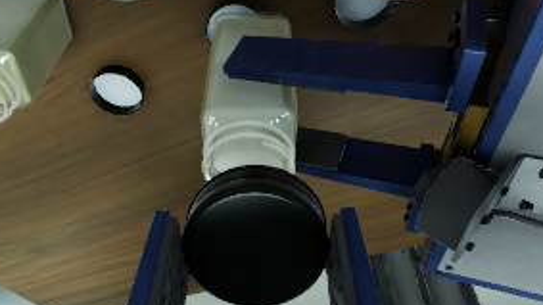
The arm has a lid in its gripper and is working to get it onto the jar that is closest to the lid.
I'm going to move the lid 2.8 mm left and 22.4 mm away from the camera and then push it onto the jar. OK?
No. Tilt the lid's tail end 23° away from the camera, pivoting on its leading end. Then make that move, and slide it straight on.
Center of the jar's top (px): (248, 178)
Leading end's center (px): (255, 227)
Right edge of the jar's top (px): (293, 179)
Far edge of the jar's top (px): (248, 206)
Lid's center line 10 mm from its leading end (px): (255, 247)
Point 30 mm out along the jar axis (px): (246, 241)
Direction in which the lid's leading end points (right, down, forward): [0.04, -0.41, 0.91]
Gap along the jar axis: 39.4 mm
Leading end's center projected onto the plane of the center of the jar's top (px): (256, 137)
